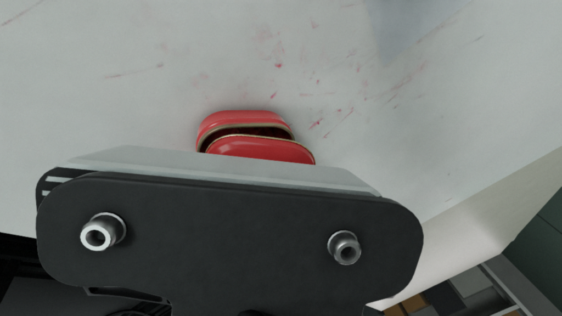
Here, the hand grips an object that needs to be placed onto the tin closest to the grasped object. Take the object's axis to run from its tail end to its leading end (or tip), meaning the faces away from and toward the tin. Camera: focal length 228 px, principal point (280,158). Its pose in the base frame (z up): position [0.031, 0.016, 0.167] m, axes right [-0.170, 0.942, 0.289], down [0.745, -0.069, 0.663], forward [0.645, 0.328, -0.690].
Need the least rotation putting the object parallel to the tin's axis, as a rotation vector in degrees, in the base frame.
[-16, 2, 0]

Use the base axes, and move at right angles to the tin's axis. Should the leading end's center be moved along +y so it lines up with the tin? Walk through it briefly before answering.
Move right ≈ -5.7 mm, along [-0.24, 0.97, 0.00]
Move to the far side ≈ -1.3 mm, along [0.97, 0.24, 0.00]
y: -5.7 × 0.97 + -1.3 × 0.24 = -5.8 mm
So: no

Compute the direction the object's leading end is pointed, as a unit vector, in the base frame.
[0.04, 0.27, -0.96]

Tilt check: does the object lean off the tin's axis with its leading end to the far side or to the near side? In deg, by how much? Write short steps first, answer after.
Leading end at (256,199)
10 mm back along its center line: (255,208)
If it were straight, that would be at (258,208)
The difference has a component of 0.7 px to the near side
At about 0.66 px/mm, that's 0.7 / 0.66 = 1.1 mm
Its tail end leans asin(1.1 / 10) = 6° that way, so its leading end points to the far side
So: far side, 6 deg

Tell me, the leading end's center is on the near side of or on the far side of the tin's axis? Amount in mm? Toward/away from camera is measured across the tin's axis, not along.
far side, 1.3 mm

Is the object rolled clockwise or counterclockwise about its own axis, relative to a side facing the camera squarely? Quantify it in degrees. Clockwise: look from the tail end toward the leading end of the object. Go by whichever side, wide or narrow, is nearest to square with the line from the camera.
clockwise, 2 deg

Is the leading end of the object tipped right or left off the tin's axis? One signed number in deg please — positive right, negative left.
15

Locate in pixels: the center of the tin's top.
(245,184)

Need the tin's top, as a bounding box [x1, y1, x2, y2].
[197, 125, 295, 225]

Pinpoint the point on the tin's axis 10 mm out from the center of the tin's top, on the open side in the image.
(247,192)

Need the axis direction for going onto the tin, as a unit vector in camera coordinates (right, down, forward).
[-0.29, -0.66, 0.69]

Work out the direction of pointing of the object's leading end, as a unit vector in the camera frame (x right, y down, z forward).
[-0.03, -0.63, 0.78]

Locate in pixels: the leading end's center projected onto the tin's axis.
(249,200)

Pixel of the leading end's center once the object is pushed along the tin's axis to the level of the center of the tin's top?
(252,183)
